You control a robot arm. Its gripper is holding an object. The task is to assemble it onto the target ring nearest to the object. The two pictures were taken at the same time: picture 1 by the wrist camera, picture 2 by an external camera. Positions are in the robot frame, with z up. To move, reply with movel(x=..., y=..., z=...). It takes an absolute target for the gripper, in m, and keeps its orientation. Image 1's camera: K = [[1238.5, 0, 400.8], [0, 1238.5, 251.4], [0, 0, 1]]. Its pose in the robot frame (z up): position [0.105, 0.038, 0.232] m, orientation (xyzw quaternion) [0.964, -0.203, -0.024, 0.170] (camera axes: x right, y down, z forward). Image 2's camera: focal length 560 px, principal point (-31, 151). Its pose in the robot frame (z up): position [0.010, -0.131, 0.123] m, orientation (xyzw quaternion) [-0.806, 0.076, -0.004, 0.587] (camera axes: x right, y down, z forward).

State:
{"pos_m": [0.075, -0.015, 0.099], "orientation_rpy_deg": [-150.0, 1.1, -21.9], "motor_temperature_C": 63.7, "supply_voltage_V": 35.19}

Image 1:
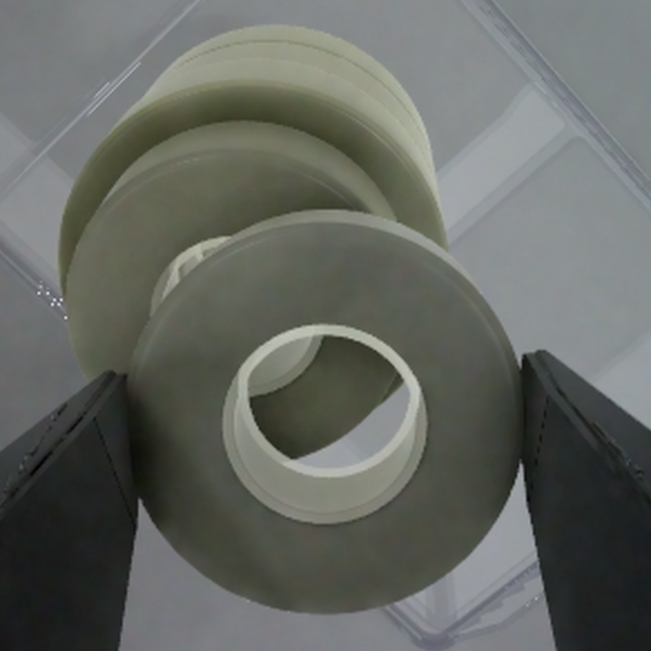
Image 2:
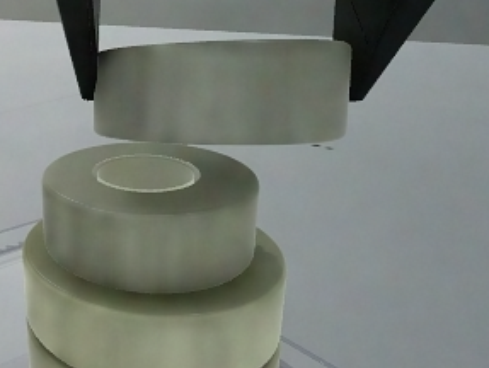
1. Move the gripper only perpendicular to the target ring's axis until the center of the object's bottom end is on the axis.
movel(x=0.066, y=-0.005, z=0.099)
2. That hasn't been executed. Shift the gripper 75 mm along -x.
movel(x=0.000, y=-0.015, z=0.099)
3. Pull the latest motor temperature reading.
63.7 C
